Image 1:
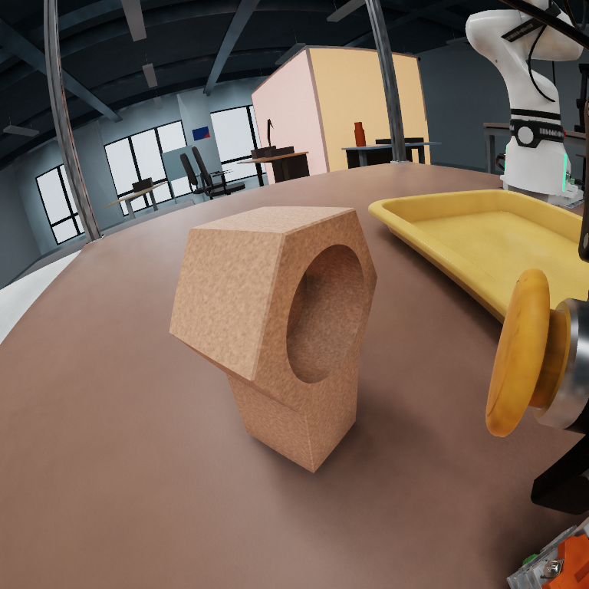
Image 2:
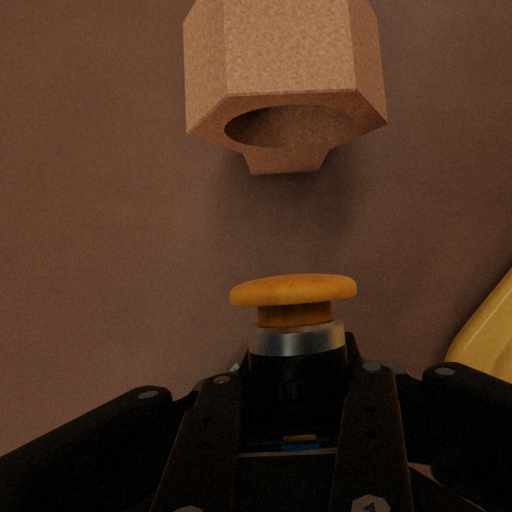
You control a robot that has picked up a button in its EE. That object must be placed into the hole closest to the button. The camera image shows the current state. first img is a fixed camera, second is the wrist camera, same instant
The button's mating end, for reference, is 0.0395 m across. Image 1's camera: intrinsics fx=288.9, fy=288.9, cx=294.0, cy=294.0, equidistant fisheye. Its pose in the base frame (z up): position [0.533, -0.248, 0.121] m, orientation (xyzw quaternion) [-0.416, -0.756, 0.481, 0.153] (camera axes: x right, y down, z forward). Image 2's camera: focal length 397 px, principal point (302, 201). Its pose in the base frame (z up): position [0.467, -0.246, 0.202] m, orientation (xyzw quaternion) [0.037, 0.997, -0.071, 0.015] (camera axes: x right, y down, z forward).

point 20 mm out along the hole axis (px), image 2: (293, 186)
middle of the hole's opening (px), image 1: (332, 315)

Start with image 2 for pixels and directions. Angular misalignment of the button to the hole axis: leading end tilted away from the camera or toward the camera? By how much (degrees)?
1° away

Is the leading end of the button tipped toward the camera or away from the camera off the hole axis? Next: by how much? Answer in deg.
1° away
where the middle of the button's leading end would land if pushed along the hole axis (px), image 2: (282, 125)
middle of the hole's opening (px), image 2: (289, 129)
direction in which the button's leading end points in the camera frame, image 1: [-0.77, -0.17, 0.61]

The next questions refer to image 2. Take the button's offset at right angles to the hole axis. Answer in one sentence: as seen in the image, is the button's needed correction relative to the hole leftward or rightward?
Its needed correction is rightward.

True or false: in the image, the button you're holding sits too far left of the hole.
True
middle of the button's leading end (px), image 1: (498, 348)

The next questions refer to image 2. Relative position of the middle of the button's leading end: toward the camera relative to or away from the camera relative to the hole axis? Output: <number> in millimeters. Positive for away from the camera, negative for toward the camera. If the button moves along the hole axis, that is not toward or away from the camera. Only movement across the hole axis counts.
-5

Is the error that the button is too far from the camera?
No
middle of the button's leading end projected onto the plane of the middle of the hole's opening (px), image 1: (327, 305)
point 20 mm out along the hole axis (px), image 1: (393, 332)
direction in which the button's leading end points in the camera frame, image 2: [-0.07, -0.98, 0.16]
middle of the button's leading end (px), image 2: (292, 274)

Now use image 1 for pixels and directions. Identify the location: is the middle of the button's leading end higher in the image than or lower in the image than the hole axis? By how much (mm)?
3 mm higher

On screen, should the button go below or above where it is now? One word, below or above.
below
